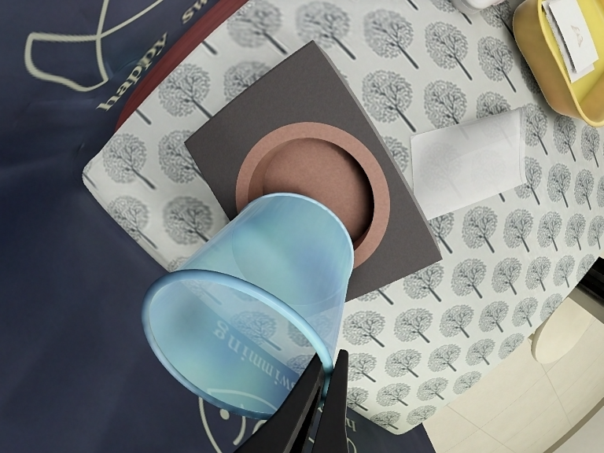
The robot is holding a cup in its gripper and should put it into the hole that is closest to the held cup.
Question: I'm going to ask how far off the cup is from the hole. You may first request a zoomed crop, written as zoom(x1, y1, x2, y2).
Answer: zoom(160, 40, 530, 410)
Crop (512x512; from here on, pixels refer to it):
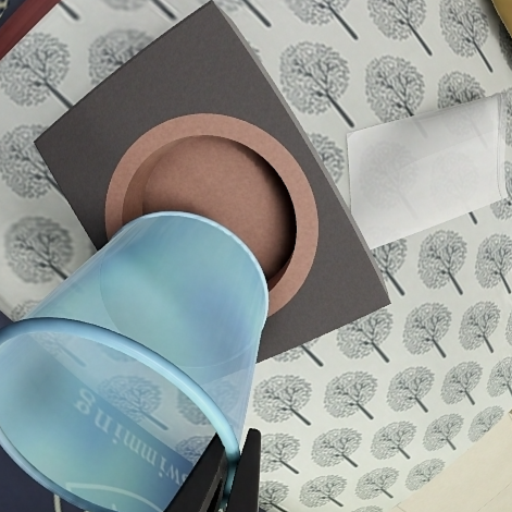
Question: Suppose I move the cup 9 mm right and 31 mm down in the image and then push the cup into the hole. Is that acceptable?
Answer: No. That move goes the wrong way. Swing the cup's tail end 3° left and 7° up in the image, pivoting on its leading end. Shift the cup 9 mm right and 31 mm up in the image. Then slide it straight in.
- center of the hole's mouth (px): [204, 227]
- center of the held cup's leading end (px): [180, 295]
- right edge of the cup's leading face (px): [268, 302]
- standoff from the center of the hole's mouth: 11 mm
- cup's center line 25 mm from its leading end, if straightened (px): [161, 316]
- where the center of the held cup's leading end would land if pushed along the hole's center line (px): [187, 286]
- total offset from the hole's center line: 32 mm
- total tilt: 7°
